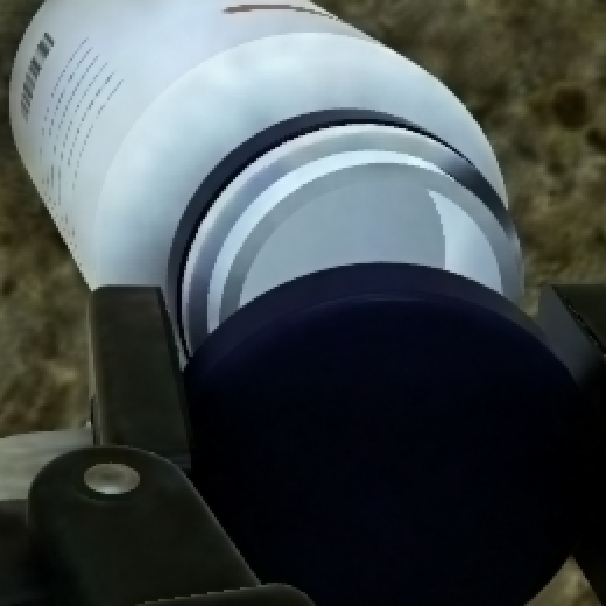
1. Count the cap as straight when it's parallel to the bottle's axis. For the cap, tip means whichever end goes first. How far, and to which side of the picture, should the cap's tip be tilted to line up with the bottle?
8° to the left

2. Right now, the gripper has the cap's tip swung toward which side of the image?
Right

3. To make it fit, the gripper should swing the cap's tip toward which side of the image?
Left

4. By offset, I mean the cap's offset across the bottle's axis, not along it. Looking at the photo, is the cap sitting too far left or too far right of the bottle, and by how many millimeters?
Too far left, 8.3 mm

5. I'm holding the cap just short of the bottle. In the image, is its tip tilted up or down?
Up

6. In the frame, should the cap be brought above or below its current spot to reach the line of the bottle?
Above

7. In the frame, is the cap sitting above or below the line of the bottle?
Below

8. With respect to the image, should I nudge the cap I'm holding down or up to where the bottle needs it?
up
